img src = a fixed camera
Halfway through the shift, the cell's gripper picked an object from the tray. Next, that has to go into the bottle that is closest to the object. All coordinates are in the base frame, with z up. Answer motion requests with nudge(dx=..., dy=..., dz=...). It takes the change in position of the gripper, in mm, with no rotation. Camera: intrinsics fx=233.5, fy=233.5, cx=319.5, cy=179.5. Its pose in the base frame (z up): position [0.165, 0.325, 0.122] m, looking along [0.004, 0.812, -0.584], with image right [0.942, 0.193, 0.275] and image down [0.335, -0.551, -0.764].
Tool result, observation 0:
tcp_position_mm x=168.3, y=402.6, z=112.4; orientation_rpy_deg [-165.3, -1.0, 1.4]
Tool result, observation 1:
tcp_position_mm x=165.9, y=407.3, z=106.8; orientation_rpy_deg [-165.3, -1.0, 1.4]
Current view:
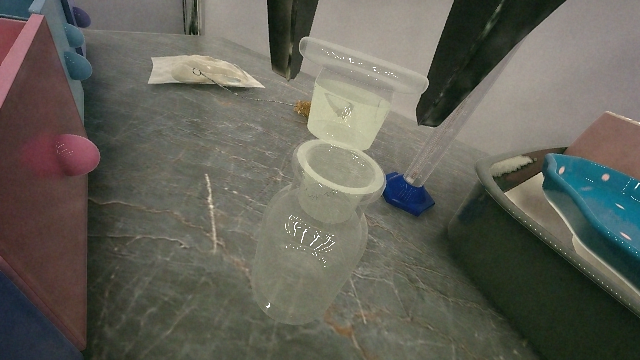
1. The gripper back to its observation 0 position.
nudge(dx=2.4, dy=-4.7, dz=5.6)
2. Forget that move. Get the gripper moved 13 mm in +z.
nudge(dx=0.0, dy=0.0, dz=13.0)
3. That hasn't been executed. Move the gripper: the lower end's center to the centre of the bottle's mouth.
nudge(dx=4.2, dy=-2.6, dz=-8.9)
